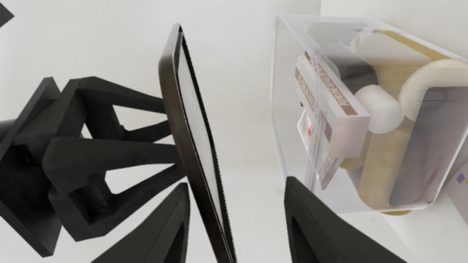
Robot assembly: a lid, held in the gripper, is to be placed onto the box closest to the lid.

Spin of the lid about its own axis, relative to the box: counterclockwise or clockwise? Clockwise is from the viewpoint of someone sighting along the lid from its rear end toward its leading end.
counterclockwise

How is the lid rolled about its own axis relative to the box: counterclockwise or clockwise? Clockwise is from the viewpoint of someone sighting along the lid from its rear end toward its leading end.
counterclockwise

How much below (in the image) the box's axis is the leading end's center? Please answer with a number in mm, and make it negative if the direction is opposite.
18

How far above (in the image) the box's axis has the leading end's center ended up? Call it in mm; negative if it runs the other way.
-18

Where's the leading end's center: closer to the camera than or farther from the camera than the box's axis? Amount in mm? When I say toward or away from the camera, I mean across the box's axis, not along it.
Unclear from this view: probably between 49 mm closer and 28 mm closer. A closer look or another angle would help.

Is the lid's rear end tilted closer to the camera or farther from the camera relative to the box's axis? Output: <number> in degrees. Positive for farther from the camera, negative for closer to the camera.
-3.9

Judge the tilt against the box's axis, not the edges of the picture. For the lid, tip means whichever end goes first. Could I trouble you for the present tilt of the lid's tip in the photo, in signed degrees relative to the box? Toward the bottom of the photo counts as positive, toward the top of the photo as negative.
-13.1°

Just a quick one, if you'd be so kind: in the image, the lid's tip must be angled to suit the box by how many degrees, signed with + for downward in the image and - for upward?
+13.1°

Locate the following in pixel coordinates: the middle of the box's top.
[283, 102]

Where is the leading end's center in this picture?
[204, 127]

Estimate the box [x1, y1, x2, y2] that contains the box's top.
[268, 4, 323, 243]

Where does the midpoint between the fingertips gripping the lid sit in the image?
[198, 133]

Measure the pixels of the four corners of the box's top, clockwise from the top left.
[273, 4], [323, 63], [296, 243], [268, 116]

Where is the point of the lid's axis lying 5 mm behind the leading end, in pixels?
[197, 129]

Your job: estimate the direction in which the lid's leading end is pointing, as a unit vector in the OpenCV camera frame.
[0.97, -0.25, 0.04]

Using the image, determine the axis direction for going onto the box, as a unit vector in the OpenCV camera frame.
[1.00, -0.02, -0.01]

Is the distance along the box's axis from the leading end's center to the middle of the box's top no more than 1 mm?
no

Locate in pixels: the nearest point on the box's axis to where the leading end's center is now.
[209, 103]

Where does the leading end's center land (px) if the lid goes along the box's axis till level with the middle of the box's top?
[293, 125]

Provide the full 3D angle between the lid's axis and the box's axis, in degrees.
13.7
